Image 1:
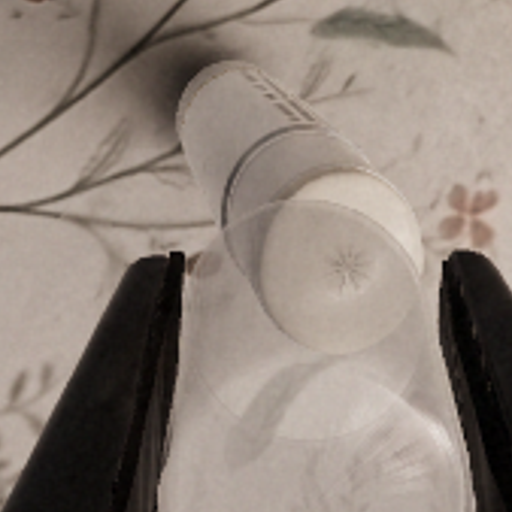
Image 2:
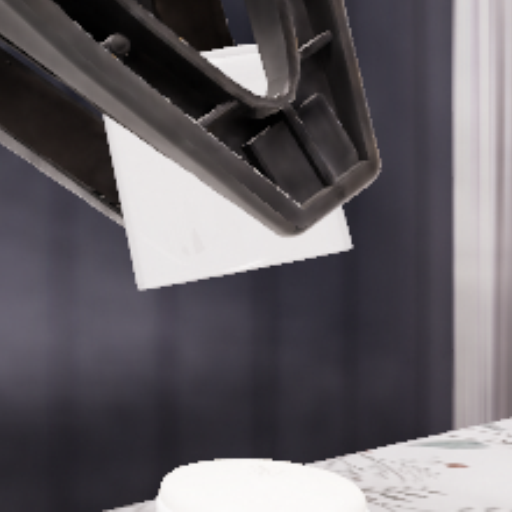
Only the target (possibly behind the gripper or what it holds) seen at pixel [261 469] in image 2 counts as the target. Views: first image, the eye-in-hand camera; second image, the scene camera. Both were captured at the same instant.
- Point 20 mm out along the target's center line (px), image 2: [260, 294]
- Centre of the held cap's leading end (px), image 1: [305, 322]
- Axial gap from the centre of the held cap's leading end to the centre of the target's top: 21.4 mm
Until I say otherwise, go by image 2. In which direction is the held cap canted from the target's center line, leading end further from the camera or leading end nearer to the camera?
Nearer
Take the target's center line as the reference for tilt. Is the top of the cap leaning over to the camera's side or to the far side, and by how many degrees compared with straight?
To the far side, 7.5 degrees.
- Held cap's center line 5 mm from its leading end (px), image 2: [234, 229]
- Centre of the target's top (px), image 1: [346, 267]
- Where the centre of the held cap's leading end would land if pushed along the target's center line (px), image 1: [265, 250]
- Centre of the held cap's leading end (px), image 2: [243, 269]
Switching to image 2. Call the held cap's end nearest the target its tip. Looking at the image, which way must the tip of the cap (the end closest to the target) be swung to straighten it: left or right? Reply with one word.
left
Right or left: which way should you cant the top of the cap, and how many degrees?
Right, 12.7 degrees
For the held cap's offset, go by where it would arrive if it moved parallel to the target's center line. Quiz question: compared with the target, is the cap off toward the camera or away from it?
Away from it
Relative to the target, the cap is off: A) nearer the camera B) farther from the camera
B
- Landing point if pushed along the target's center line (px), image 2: [244, 445]
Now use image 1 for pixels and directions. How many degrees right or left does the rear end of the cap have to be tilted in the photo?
11.9° right.
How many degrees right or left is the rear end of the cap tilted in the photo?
11.9° left.
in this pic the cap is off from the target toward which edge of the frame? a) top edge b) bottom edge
a
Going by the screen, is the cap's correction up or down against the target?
The correction is down on the screen.
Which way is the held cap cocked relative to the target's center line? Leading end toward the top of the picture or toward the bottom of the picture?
Up
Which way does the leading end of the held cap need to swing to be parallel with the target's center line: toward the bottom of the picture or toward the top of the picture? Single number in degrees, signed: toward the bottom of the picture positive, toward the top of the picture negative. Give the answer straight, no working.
8.6
